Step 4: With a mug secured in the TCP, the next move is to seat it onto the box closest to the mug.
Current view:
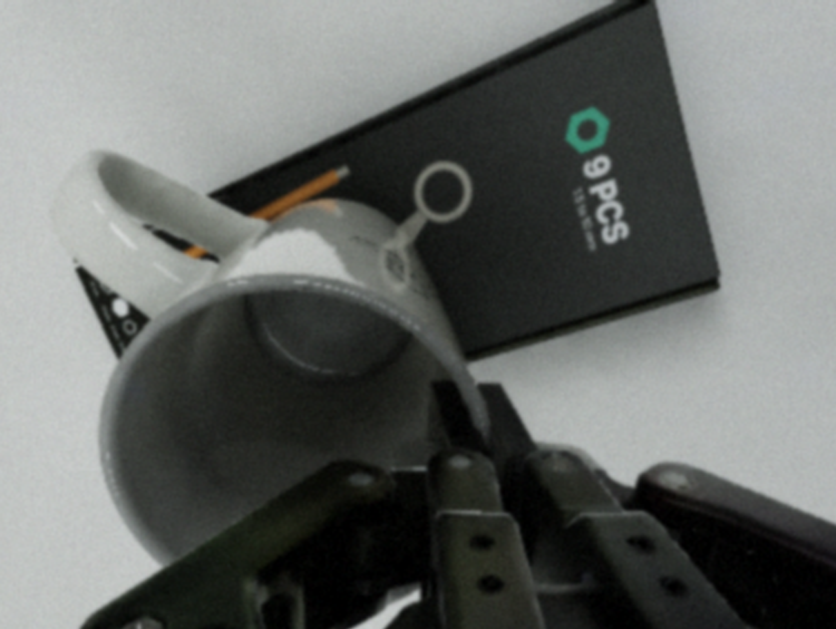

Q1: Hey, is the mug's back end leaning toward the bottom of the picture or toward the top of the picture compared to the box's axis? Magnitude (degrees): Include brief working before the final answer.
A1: Leading end at (332, 296)
50 mm back along its center line: (322, 343)
If it were straight, that would be at (283, 330)
The difference has a component of 11.0 px toward the bottom of the picture
At about 3.13 px/mm, that's 11.0 / 3.13 = 3.5 mm
Its back end leans asin(3.5 / 50) = 4° that way, so its leading end points toward the top of the picture
Answer: 4° down
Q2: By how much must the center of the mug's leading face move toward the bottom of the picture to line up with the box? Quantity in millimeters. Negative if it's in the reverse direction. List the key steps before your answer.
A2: Leading end at (332, 296), box at (350, 272)
Gap along the axis ≈ 18.2 mm
Pushed straight on, it lands at (346, 286)
Its miss has a component of 13.9 px toward the bottom of the picture
Scale that way ≈ 2.55 px/mm
Offset = 13.9 / 2.55 = 5.5 mm
Answer: -5.5
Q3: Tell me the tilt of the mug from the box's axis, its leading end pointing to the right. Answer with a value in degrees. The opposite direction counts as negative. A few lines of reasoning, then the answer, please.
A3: Leading end at (332, 296)
50 mm back along its center line: (322, 343)
If it were straight, that would be at (283, 330)
The difference has a component of 36.7 px to the right
At about 3.05 px/mm, that's 36.7 / 3.05 = 12.0 mm
Its back end leans asin(12.0 / 50) = 14° that way, so its leading end points to the left
Answer: -14
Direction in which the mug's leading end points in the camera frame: [0.08, -0.46, 0.89]
